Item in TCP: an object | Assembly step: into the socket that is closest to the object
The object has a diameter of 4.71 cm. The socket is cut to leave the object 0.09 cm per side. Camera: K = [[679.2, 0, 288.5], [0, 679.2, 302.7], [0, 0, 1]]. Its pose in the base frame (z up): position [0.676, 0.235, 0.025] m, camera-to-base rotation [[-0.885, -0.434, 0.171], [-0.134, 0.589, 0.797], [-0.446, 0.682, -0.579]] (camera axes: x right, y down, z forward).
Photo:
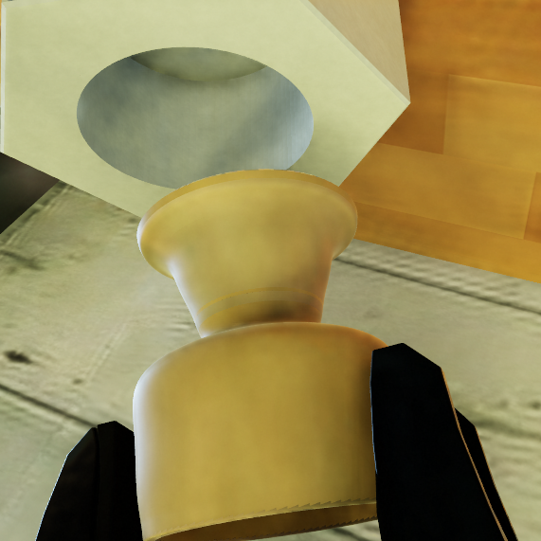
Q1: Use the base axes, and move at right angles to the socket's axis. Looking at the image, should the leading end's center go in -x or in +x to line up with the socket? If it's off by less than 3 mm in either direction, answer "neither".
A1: +x
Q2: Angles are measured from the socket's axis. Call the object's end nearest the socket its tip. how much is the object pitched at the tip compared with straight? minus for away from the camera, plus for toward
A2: -2°
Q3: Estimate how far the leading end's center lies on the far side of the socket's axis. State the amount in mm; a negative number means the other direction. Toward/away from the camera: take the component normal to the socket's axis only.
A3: -2.5
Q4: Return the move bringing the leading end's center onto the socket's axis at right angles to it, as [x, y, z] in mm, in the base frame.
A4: [9.2, 3.0, 4.6]
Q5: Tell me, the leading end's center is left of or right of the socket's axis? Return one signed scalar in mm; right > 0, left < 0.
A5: 10.4
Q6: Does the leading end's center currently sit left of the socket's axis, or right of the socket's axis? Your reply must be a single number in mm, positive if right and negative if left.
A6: 10.4
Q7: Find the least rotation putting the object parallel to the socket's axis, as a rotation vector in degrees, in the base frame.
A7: [-1, 5, -2]
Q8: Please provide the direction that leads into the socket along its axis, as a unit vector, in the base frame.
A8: [0.50, -0.25, -0.83]
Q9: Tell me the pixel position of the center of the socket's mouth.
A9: [197, 130]
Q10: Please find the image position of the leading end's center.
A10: [248, 230]
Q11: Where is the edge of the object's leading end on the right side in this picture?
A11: [355, 222]
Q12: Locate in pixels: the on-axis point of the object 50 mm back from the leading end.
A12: [281, 491]
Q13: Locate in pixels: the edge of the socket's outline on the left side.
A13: [78, 127]
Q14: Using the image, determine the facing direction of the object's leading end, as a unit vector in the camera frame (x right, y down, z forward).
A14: [-0.13, -0.91, 0.38]
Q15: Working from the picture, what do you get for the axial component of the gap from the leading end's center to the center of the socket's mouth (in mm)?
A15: 24.9 mm
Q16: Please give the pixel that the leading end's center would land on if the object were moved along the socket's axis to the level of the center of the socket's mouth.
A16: [247, 124]
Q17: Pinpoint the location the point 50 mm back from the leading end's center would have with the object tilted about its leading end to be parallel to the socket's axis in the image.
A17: [252, 494]
